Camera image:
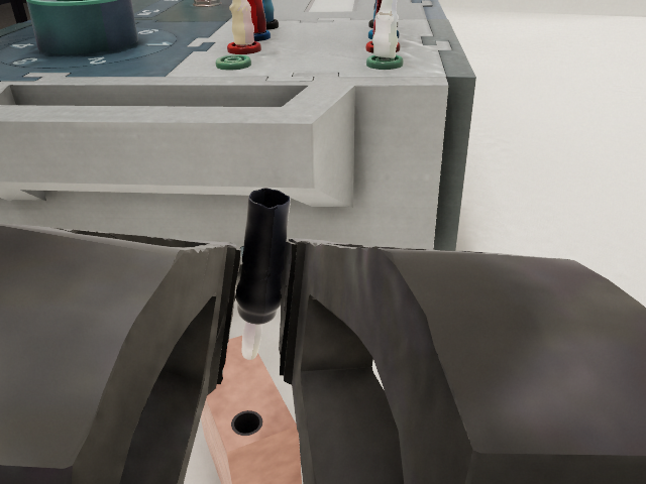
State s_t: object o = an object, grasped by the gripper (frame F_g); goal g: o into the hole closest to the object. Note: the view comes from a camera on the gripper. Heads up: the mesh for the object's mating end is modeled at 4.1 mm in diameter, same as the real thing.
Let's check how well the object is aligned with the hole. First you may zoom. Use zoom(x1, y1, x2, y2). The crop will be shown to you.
zoom(150, 184, 450, 484)
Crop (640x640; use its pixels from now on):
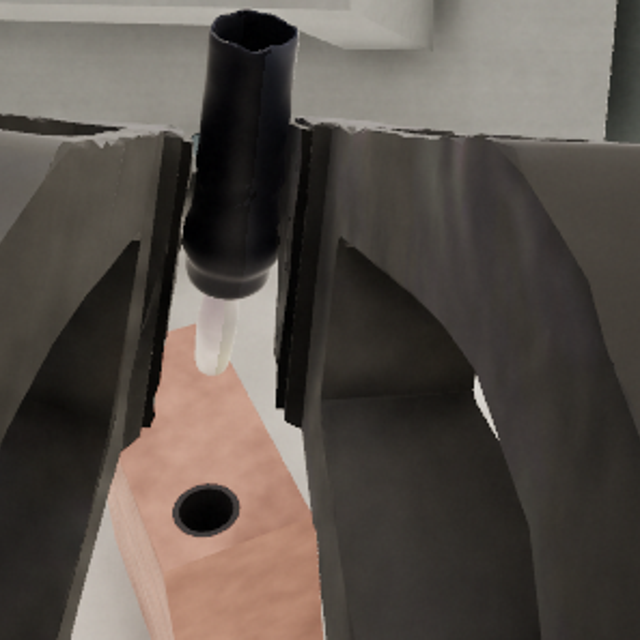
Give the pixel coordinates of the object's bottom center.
(211, 366)
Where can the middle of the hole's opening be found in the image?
(206, 509)
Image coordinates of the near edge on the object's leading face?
(213, 380)
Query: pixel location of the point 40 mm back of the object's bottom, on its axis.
(243, 61)
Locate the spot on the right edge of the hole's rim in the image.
(233, 505)
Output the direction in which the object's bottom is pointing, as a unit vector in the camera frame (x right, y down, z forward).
[-0.15, 0.76, 0.64]
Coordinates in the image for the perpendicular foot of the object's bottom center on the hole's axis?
(187, 369)
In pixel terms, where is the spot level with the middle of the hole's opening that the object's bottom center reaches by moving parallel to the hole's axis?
(228, 506)
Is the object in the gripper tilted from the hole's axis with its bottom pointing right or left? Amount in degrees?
Left, 7.9°
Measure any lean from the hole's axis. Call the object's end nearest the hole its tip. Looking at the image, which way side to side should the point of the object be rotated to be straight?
Right
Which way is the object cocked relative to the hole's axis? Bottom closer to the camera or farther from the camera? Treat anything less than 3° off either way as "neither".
Farther
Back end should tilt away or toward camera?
away
